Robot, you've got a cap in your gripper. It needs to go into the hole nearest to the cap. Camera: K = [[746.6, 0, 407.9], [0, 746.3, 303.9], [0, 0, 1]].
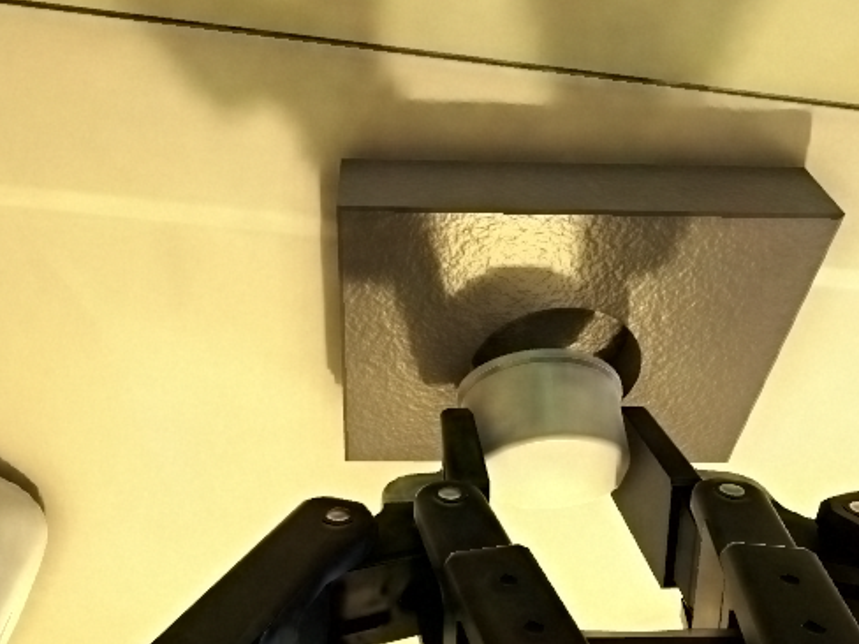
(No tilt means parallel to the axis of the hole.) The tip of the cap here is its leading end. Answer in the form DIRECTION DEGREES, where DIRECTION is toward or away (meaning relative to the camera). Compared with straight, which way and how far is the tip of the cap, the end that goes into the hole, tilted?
toward 11

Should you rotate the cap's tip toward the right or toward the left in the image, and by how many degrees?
Toward the left, 4°

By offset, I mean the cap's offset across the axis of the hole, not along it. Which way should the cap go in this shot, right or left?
It should go right.

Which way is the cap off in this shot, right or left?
It's off to the left.
